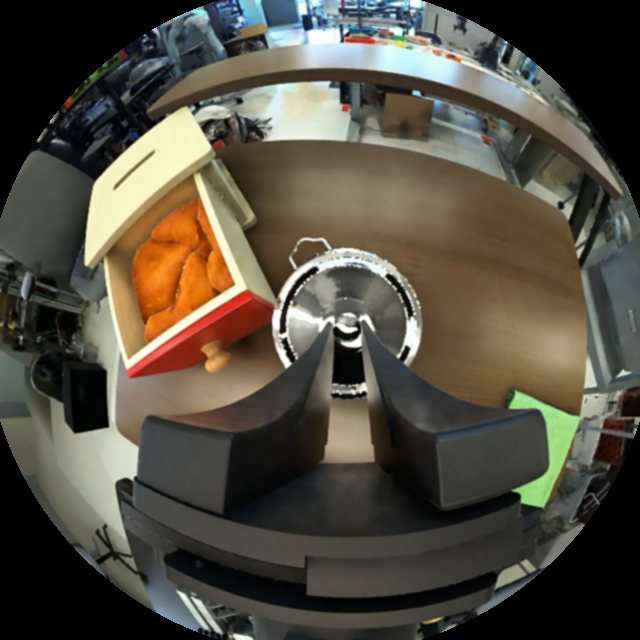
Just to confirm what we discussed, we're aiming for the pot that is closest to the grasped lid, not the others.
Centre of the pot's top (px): (343, 307)
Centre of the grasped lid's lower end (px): (347, 326)
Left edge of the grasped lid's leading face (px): (283, 327)
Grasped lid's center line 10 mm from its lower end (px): (346, 327)
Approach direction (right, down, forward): [0.10, 0.18, 0.98]
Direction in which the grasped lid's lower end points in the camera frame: [0.13, -0.05, 0.99]

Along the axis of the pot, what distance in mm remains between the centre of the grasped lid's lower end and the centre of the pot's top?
Can't tell exactly from nearly end-on: probably 11 to 29 mm. A side view would help.
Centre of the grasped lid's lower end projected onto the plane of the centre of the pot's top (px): (346, 331)

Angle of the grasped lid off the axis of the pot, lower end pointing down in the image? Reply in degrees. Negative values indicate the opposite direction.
-12.9

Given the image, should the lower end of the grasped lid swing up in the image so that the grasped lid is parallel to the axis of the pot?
No

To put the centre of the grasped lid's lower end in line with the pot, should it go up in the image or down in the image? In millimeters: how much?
18.1 mm up

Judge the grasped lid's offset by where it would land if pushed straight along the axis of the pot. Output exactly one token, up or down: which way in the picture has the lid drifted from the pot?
down
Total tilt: 13.1°
